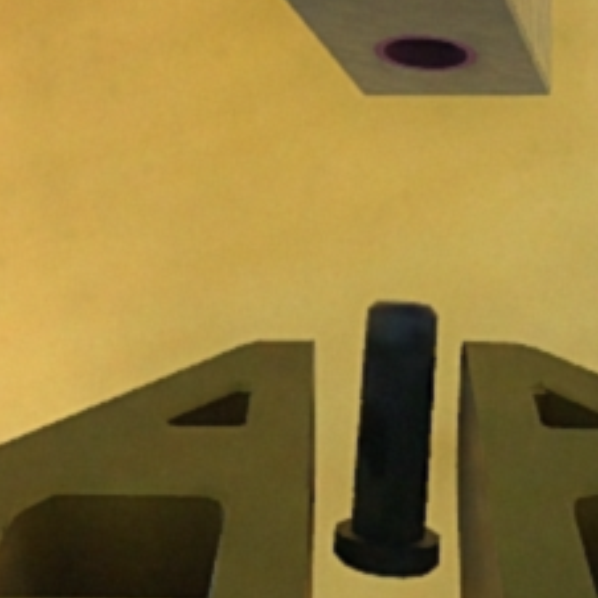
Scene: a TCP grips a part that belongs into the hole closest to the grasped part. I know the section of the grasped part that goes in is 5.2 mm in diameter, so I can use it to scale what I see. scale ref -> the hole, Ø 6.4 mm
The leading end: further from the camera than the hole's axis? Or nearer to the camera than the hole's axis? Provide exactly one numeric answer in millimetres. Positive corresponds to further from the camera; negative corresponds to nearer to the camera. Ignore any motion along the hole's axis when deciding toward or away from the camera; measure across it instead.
4.4

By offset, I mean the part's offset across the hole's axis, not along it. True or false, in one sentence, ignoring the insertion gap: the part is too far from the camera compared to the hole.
True, it is too far from the camera.

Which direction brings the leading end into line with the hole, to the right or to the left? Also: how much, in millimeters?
0.5 mm right

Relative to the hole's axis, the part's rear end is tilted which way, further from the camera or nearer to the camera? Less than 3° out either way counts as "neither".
Further

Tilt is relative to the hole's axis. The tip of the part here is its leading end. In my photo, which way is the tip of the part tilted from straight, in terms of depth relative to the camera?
Toward the camera

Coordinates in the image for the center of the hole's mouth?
[425, 53]

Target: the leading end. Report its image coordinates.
[403, 303]

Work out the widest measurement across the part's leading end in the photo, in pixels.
71

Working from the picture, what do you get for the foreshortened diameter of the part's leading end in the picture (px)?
7

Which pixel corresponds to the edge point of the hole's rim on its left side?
[383, 50]

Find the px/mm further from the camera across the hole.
4.6

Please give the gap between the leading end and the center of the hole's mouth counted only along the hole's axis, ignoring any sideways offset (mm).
17.3

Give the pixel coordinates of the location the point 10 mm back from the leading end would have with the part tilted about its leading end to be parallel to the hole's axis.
[393, 457]

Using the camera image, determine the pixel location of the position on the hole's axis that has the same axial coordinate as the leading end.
[411, 292]
